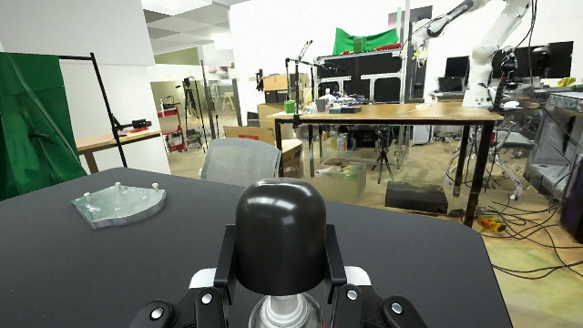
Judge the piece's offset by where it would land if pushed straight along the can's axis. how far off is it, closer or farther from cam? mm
closer, 4.7 mm

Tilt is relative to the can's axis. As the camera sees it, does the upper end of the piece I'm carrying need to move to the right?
No

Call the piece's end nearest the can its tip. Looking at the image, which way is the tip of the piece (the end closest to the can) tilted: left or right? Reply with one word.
left

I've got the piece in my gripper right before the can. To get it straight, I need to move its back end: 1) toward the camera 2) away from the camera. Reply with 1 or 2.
1

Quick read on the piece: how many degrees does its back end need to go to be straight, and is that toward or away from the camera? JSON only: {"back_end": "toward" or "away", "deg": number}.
{"back_end": "toward", "deg": 13}

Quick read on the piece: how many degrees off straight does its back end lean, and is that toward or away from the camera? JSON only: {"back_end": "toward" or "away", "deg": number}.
{"back_end": "away", "deg": 13}
